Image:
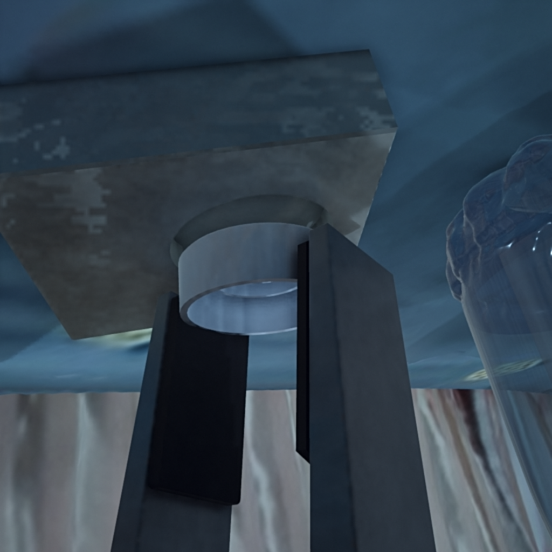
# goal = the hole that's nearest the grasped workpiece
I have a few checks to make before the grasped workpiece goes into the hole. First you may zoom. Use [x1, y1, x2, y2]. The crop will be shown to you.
[130, 160, 420, 450]
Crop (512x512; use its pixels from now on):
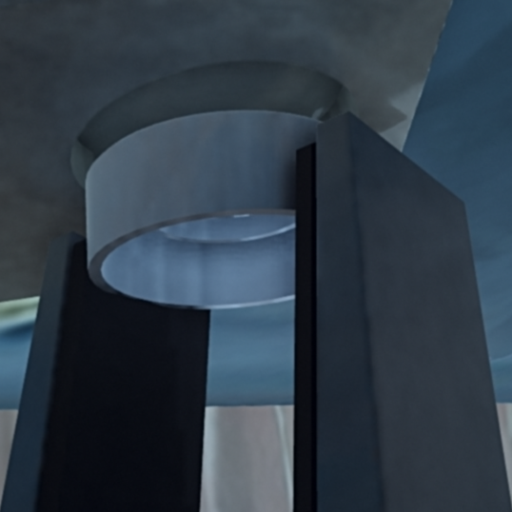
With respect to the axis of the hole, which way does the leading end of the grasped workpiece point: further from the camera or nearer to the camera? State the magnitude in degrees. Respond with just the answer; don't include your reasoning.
nearer, 4°
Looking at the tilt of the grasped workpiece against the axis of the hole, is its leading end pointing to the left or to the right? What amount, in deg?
right, 6°
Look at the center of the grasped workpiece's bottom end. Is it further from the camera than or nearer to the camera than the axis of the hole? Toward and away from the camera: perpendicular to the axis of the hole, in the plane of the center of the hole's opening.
further
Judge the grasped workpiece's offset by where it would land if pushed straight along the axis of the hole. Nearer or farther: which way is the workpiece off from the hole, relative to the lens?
Farther
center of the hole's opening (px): (217, 146)
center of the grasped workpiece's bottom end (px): (226, 172)
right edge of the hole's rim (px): (359, 117)
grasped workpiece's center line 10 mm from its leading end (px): (233, 248)
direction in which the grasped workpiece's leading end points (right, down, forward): [-0.09, -0.92, 0.38]
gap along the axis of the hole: 3 mm
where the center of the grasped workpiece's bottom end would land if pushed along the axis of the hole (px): (221, 148)
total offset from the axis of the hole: 1 mm
